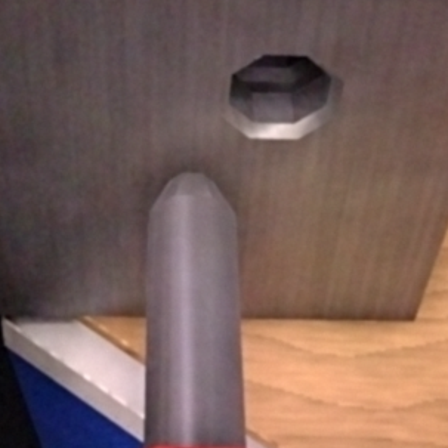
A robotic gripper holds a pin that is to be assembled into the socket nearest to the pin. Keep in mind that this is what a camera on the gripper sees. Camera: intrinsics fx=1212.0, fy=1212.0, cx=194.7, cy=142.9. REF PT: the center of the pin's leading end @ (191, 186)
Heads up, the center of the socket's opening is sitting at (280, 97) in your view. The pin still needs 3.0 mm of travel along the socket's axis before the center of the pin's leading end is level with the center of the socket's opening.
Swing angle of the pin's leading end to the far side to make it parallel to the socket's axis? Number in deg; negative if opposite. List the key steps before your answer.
If it were straight, the pin would be seen about 52° from end-on
It's seen about 47° from end-on
Its tail end leans 52 - 47 = 5° to the near side, so its leading end points to the far side
=> -5
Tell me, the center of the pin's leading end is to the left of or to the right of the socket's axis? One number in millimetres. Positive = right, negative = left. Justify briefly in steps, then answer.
Leading end at (191, 186), socket at (280, 97)
Gap along the axis ≈ 3.0 mm
Pushed straight in, it lands at (190, 162)
Its miss has a component of 93.0 px left
Scale that way ≈ 10.55 px/mm
Offset = 93.0 / 10.55 = 8.8 mm
=> -8.8
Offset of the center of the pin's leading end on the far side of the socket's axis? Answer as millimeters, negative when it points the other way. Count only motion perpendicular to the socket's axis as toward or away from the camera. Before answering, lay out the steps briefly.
Leading end at (191, 186), socket at (280, 97)
Gap along the axis ≈ 3.0 mm
Pushed straight in, it lands at (190, 162)
Its miss has a component of 60.6 px to the far side
Scale that way ≈ 6.92 px/mm
Offset = 60.6 / 6.92 = 8.8 mm
=> 8.8
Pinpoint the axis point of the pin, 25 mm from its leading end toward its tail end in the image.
(193, 408)
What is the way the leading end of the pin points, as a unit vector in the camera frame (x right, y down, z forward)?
[-0.01, -0.70, 0.71]
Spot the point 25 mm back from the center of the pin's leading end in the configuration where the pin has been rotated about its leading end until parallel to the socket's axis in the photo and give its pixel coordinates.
(194, 422)
